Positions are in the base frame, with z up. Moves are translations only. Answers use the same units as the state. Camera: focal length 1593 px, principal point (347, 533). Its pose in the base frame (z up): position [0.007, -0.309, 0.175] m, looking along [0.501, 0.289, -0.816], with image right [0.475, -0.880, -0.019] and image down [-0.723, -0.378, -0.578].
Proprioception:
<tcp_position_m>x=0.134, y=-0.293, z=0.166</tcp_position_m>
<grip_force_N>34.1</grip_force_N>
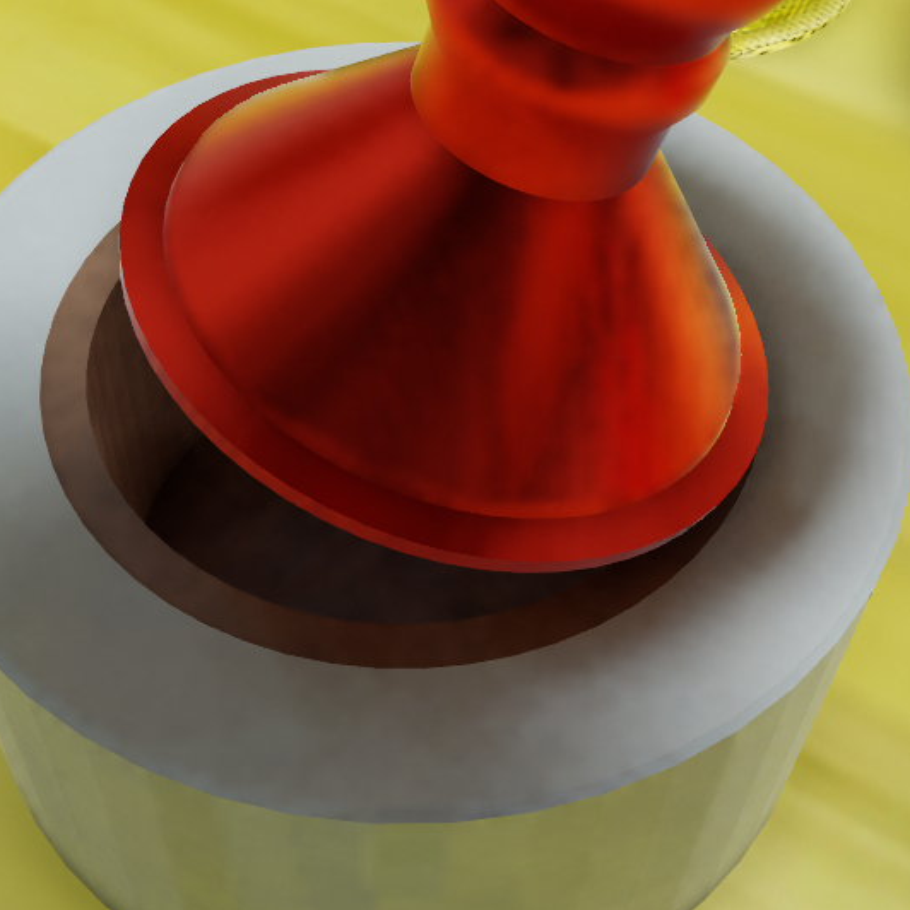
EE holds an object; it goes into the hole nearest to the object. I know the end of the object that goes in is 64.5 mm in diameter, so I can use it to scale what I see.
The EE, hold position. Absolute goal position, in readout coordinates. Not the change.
x=0.134, y=-0.293, z=0.166

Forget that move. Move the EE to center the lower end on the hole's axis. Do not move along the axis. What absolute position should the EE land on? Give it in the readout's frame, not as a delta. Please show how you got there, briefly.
Now at x=0.134, y=-0.293, z=0.166
Move by x=0.001, y=0.006, z=0.000
x: 0.134 + 0.001 = 0.135
y: -0.293 + 0.006 = -0.287
z: 0.166 + 0.000 = 0.166
Final answer: x=0.135, y=-0.287, z=0.166

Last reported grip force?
34.1 N
